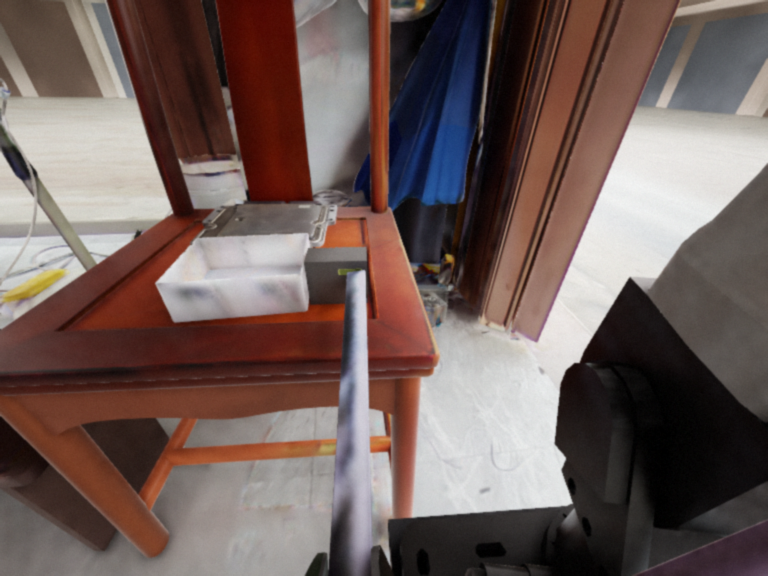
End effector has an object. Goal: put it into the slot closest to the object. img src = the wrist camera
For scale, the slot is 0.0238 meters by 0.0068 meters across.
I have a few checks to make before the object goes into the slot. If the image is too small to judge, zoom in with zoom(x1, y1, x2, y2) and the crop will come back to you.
zoom(310, 230, 410, 330)
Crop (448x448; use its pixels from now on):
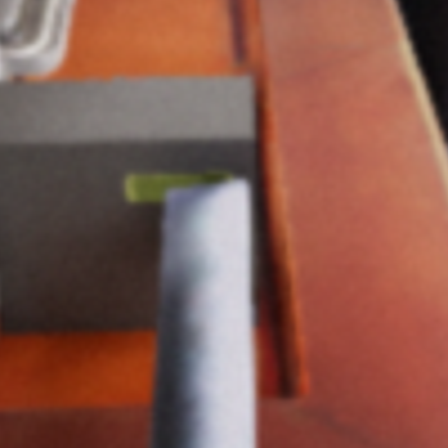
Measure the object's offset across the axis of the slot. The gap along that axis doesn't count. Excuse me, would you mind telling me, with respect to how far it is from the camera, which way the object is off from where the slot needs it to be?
Too near the camera
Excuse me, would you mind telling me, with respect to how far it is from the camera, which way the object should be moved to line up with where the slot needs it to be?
Farther from the camera
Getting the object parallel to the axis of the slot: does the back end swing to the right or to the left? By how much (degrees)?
0°
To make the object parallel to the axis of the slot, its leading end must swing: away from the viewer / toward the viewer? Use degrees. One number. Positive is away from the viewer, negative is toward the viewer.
2
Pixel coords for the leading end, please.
(206, 190)
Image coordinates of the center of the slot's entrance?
(180, 187)
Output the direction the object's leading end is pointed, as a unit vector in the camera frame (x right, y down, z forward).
[-0.06, -0.59, 0.81]
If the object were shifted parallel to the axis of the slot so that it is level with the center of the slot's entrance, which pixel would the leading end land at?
(206, 177)
